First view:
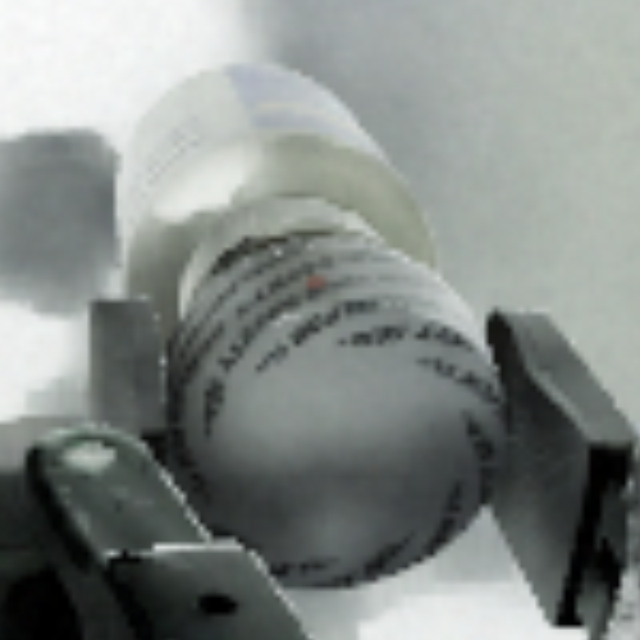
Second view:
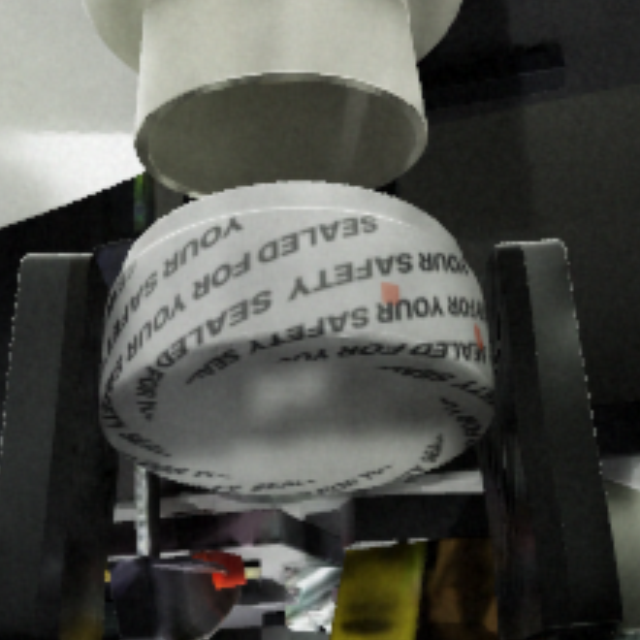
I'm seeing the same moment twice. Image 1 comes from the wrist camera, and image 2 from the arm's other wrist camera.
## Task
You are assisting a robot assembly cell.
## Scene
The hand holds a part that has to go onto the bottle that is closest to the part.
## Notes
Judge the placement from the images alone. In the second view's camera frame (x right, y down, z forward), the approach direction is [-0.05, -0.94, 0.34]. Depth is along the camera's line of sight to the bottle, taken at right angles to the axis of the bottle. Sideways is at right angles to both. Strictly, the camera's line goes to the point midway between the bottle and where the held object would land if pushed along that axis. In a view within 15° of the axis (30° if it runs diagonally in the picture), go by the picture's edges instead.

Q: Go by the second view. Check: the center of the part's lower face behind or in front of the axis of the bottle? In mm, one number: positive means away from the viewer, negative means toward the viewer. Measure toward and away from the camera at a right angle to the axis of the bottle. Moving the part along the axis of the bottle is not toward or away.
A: 1.9
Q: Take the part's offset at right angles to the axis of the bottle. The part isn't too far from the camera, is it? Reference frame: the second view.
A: Yes, it is.
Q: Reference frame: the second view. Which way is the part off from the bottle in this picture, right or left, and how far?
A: Right, 0.8 mm
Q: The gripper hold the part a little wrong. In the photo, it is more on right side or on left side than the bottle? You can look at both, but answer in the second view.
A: Right side
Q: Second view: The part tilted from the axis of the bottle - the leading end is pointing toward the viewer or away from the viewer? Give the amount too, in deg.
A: 11.4° away
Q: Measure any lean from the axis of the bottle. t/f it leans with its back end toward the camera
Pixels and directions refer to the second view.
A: true
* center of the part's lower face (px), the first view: [316, 372]
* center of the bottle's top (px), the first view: [304, 343]
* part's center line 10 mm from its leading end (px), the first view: [328, 420]
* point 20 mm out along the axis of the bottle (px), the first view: [327, 403]
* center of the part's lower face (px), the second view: [294, 282]
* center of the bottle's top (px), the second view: [282, 151]
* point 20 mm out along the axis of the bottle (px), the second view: [288, 320]
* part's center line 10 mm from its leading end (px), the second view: [296, 364]
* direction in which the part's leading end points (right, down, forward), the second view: [-0.04, -0.86, 0.52]
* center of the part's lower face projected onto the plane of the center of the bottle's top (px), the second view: [289, 158]
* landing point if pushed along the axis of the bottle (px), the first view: [299, 329]
